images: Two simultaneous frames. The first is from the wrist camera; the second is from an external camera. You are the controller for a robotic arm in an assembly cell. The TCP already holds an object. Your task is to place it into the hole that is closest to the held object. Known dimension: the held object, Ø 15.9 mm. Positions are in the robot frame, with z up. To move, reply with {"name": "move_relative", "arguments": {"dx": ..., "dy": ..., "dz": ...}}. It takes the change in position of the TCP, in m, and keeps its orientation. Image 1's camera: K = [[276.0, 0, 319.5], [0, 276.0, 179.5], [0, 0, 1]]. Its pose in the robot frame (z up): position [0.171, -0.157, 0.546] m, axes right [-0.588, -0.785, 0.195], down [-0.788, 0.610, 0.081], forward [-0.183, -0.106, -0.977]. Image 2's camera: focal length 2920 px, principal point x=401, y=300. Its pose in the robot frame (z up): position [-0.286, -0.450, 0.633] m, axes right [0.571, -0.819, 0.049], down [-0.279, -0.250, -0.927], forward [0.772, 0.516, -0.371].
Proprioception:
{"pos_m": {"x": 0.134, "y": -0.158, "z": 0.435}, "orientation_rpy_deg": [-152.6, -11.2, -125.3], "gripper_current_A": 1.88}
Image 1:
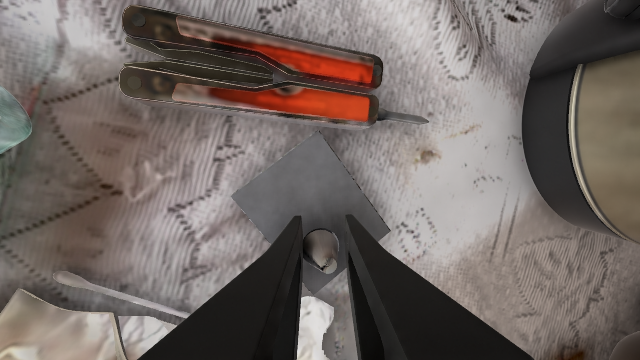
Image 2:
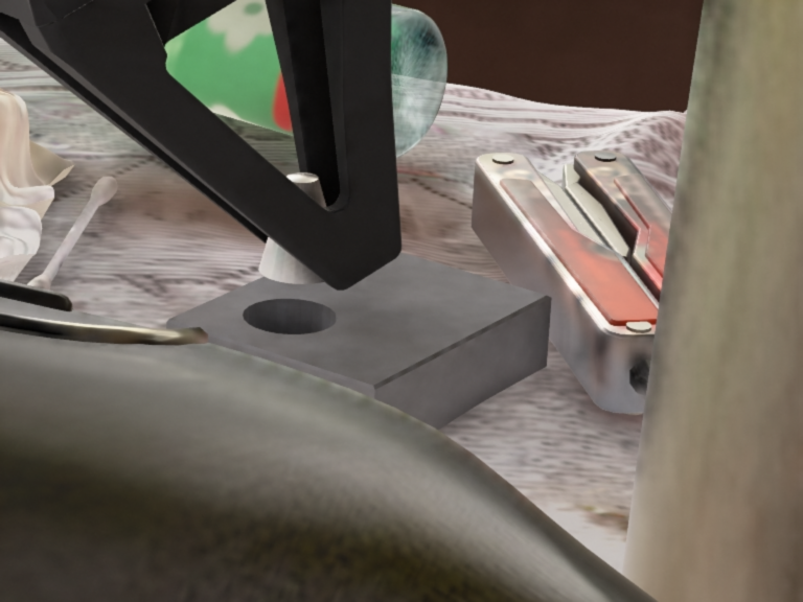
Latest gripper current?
1.88 A

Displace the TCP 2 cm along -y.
{"name": "move_relative", "arguments": {"dx": 0.000, "dy": -0.020, "dz": 0.000}}

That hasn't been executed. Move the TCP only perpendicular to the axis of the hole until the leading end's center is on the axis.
{"name": "move_relative", "arguments": {"dx": -0.003, "dy": 0.000, "dz": 0.000}}
